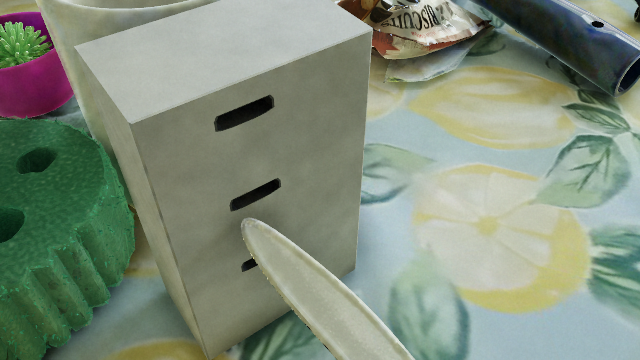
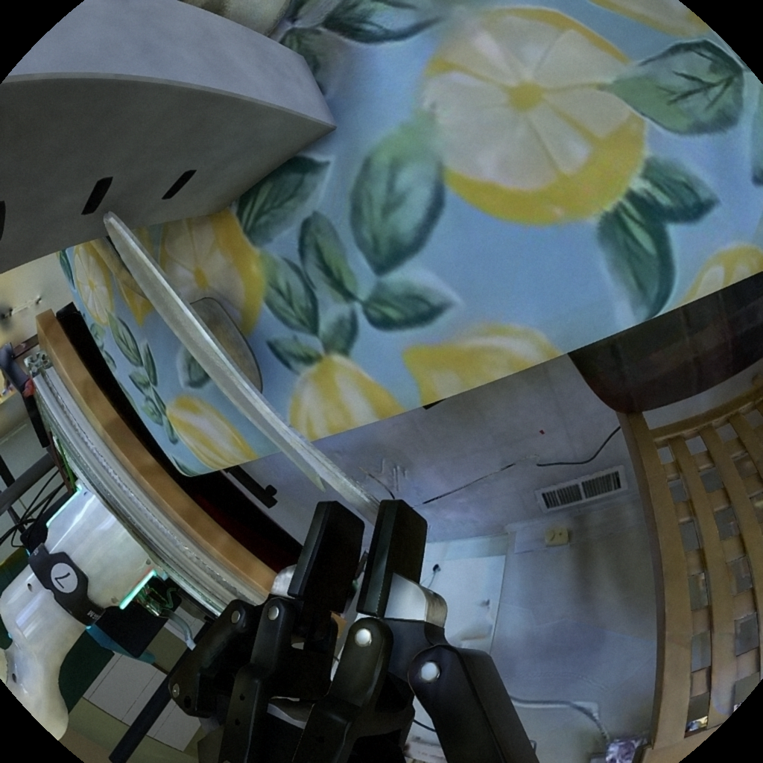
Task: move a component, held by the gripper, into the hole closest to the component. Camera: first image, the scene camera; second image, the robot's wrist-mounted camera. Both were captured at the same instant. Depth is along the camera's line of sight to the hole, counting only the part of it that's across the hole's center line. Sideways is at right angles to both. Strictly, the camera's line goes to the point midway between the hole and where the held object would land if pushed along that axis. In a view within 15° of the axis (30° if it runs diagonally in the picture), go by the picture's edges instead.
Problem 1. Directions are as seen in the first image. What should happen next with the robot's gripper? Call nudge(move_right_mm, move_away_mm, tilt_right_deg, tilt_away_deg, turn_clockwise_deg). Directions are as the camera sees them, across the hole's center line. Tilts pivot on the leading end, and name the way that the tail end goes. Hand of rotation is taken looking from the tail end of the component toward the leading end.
nudge(6.9, -1.8, -4, -13, 8)

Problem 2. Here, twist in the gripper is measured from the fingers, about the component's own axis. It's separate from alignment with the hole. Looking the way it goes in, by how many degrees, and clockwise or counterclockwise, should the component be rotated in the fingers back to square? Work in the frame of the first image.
It should be rotated 8.6° clockwise back to square.

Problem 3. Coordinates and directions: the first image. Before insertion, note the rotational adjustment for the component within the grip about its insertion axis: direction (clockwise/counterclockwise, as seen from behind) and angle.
Clockwise, 8.6°
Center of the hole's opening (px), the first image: [255, 194]
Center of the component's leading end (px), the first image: [243, 219]
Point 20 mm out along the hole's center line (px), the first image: [295, 241]
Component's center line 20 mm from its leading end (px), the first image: [291, 271]
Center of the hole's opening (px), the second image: [96, 196]
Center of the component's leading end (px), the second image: [105, 214]
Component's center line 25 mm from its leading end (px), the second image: [152, 280]
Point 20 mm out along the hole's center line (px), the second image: [118, 262]
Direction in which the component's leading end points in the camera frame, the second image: [-0.55, -0.72, -0.43]
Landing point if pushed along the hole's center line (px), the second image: [102, 206]
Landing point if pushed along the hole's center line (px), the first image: [239, 213]
